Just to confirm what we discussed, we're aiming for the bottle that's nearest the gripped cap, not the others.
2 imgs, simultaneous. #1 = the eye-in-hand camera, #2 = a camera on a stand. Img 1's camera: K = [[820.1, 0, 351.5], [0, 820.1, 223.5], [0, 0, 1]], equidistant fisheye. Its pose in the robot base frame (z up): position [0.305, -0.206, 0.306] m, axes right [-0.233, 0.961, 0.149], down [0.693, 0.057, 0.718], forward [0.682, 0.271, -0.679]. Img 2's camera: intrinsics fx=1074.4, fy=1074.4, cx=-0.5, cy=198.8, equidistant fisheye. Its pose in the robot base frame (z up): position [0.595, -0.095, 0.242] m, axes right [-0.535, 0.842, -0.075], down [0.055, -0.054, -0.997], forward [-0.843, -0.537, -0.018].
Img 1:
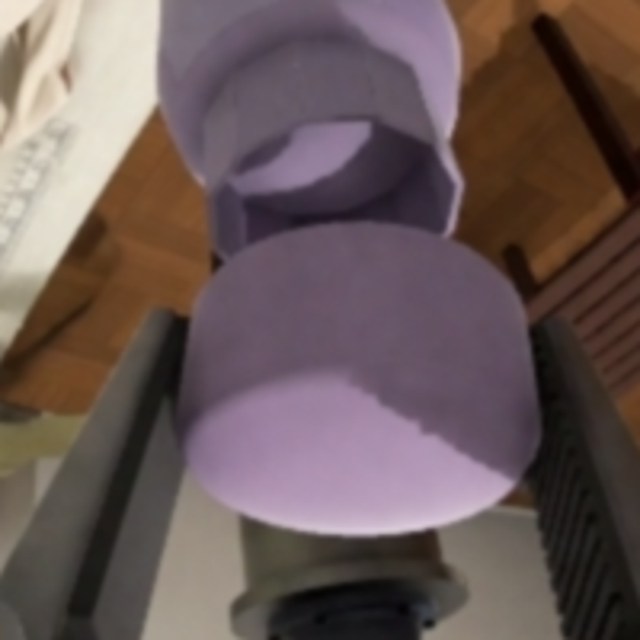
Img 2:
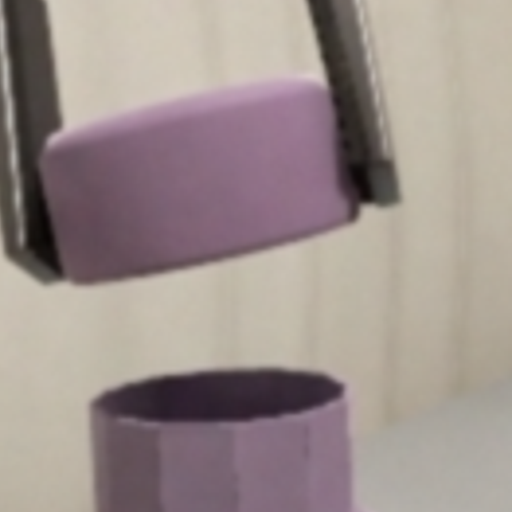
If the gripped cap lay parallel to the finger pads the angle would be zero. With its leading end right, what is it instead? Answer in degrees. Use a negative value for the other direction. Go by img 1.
-1

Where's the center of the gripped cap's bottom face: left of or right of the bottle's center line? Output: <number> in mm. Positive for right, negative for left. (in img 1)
0.0
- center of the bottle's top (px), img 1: (335,216)
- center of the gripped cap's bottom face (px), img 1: (358,331)
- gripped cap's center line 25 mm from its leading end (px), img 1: (357,465)
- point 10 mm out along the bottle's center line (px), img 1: (343,255)
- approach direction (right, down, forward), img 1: [-0.15, -0.72, 0.68]
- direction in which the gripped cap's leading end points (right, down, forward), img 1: [0.01, -0.73, 0.68]
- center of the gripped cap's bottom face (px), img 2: (214,250)
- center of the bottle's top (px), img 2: (222,394)
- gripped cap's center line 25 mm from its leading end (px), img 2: (183,117)
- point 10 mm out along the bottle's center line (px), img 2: (219,341)
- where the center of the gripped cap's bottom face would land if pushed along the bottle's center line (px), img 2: (222,394)
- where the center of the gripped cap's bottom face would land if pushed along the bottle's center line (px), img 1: (336,217)

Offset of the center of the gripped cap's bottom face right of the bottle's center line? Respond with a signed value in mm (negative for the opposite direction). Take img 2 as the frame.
0.0
